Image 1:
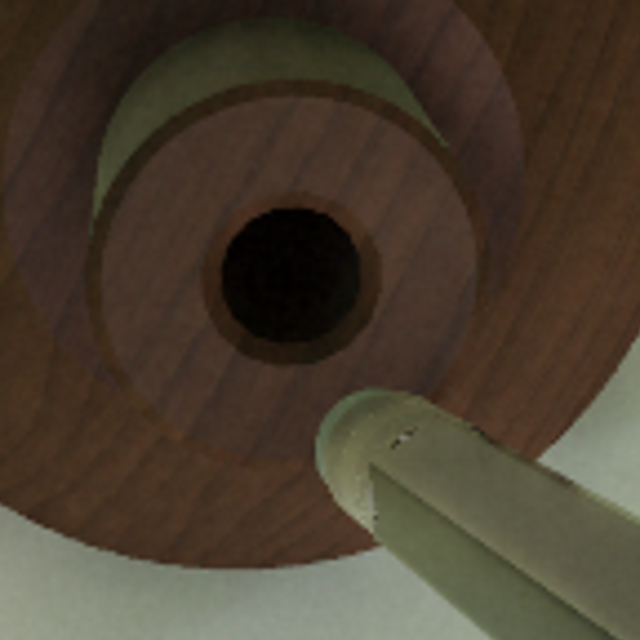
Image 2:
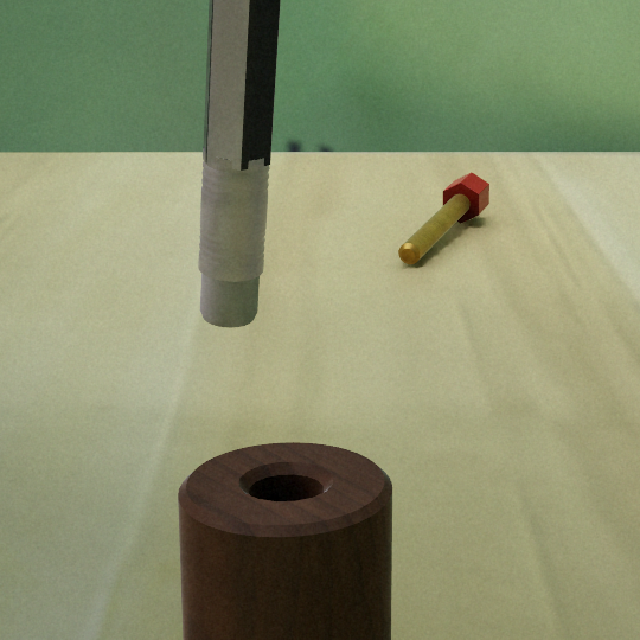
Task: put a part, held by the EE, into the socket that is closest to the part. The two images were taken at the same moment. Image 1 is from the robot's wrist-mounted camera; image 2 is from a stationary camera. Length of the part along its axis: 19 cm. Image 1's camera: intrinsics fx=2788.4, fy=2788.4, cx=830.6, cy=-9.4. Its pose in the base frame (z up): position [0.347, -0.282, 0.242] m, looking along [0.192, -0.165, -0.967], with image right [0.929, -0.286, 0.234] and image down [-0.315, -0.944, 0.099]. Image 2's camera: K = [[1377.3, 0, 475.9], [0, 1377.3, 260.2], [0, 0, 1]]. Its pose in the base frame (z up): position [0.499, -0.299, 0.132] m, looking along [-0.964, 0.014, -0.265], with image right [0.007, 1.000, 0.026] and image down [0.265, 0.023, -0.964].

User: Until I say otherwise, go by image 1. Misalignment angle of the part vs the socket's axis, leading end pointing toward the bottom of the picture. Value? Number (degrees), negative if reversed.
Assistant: 7
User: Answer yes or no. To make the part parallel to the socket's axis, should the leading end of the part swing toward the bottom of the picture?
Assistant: No
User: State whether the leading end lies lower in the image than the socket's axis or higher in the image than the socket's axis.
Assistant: Lower
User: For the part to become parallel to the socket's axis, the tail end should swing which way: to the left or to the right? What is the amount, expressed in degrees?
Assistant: Left, 6 deg
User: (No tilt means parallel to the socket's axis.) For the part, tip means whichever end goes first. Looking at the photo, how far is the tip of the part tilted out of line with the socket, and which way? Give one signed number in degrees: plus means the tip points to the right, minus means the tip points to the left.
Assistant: -6°
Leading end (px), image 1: [369, 444]
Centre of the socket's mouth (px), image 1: [292, 279]
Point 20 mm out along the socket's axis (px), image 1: [308, 348]
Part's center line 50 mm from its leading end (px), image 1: [587, 591]
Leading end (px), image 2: [228, 318]
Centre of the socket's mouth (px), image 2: [286, 481]
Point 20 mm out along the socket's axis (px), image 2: [284, 325]
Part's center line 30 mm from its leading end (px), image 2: [241, 71]
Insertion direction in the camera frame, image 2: [-0.03, 0.96, 0.27]
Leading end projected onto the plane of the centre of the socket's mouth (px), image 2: [232, 485]
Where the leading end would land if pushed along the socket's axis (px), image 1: [346, 361]
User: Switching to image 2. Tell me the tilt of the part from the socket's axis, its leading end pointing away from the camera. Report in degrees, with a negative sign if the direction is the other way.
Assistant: 9
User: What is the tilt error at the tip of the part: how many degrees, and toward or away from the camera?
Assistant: 9° away from the camera
